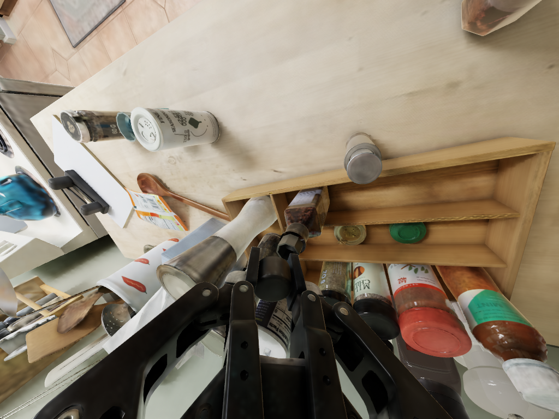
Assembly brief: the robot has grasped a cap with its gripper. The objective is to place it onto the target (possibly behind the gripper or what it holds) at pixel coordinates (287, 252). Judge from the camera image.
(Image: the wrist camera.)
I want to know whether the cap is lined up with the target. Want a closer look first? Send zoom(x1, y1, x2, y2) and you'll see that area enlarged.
zoom(230, 210, 330, 310)
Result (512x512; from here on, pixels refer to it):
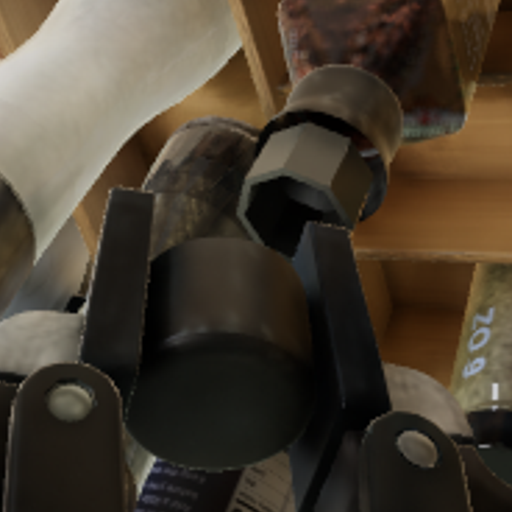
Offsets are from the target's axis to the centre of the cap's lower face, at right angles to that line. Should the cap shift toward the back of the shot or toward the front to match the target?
Toward the back
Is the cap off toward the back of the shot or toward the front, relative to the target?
Toward the front
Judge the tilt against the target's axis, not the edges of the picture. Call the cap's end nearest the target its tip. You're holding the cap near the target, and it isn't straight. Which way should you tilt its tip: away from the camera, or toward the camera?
toward
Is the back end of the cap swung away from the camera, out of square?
No
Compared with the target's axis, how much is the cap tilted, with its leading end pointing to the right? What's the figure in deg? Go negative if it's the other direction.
-22
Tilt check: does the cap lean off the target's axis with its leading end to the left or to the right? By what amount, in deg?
left, 22°
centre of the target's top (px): (293, 219)
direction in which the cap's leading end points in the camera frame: [-0.03, -0.46, 0.89]
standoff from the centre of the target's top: 24.8 mm
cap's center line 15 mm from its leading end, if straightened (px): (175, 382)
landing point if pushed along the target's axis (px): (273, 200)
